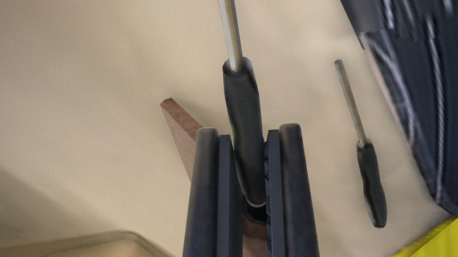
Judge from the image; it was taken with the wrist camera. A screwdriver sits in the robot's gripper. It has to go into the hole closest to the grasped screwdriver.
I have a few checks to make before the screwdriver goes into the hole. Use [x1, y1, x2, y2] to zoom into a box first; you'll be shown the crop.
[160, 87, 330, 257]
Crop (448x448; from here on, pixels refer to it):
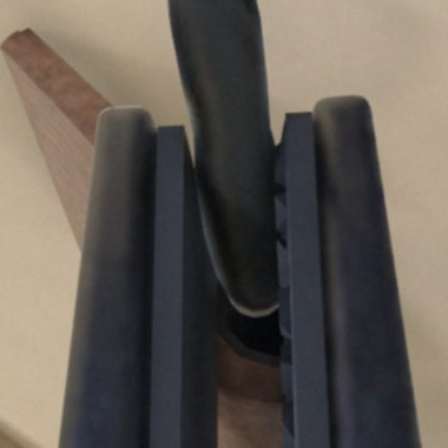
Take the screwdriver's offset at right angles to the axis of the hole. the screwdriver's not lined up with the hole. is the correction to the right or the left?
to the right
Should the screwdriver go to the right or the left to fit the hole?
It should go to the right.
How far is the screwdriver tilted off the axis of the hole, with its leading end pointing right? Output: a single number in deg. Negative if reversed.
-1
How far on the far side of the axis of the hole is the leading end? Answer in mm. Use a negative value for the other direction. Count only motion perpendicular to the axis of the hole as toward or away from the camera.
-0.2
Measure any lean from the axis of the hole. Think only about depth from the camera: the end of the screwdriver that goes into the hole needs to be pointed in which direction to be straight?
Toward the camera
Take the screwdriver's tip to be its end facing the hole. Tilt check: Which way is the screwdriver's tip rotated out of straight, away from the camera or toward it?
The tip is rotated 6° away from the camera.
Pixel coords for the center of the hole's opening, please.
[282, 302]
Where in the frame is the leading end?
[256, 292]
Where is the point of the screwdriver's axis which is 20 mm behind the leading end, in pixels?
[238, 177]
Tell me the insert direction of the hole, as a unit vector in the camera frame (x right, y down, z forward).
[0.15, 0.64, 0.75]
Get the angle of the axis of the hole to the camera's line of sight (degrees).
32
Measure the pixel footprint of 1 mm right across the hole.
10.9
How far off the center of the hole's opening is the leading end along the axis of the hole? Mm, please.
2.8 mm
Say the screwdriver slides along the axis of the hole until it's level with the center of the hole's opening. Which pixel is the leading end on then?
[260, 308]
